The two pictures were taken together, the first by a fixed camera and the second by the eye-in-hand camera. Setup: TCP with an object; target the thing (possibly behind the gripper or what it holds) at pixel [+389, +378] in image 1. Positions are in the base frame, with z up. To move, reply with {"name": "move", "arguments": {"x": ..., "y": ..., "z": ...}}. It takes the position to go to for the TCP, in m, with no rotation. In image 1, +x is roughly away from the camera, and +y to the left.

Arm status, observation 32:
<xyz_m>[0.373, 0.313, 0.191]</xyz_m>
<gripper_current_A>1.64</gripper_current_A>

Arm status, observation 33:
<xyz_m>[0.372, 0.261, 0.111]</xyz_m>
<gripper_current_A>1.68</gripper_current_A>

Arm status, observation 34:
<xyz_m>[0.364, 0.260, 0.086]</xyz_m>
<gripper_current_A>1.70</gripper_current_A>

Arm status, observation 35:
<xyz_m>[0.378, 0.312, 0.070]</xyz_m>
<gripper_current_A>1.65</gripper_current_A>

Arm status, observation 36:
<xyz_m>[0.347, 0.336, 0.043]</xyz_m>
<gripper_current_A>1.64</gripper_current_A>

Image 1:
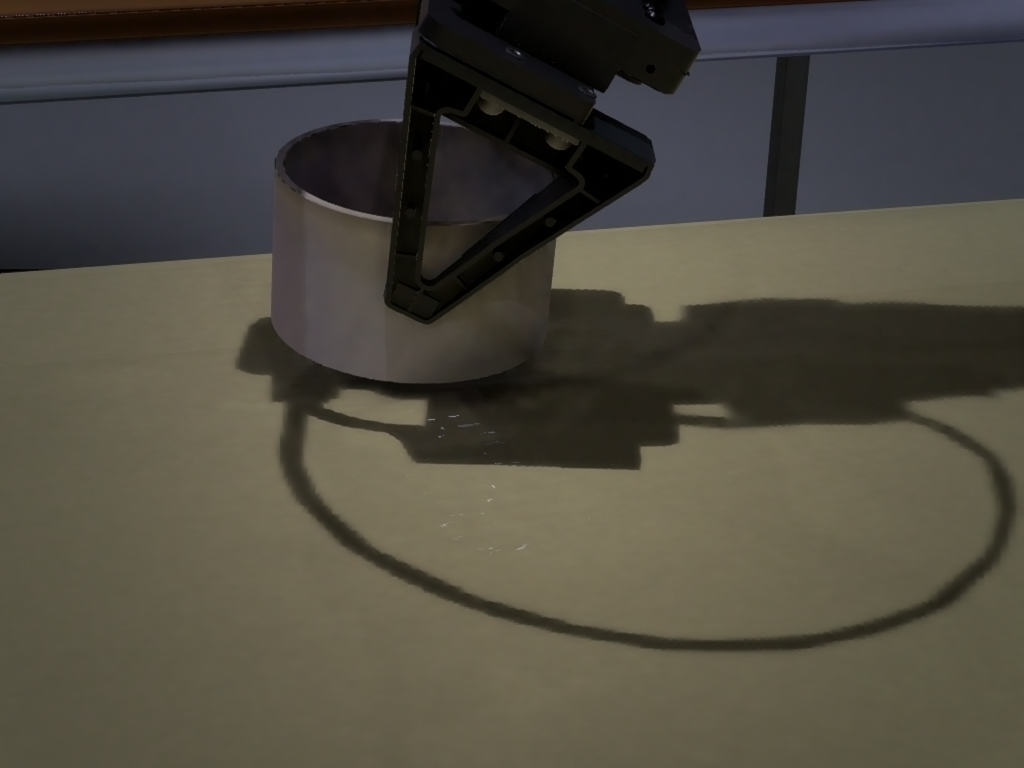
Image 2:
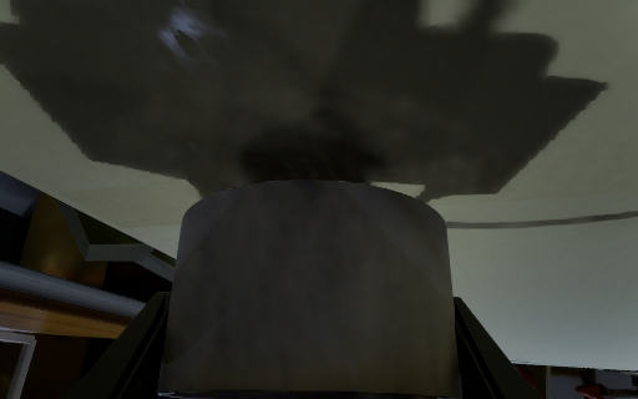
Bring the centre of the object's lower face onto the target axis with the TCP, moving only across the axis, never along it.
{"name": "move", "arguments": {"x": 0.343, "y": 0.342, "z": 0.043}}
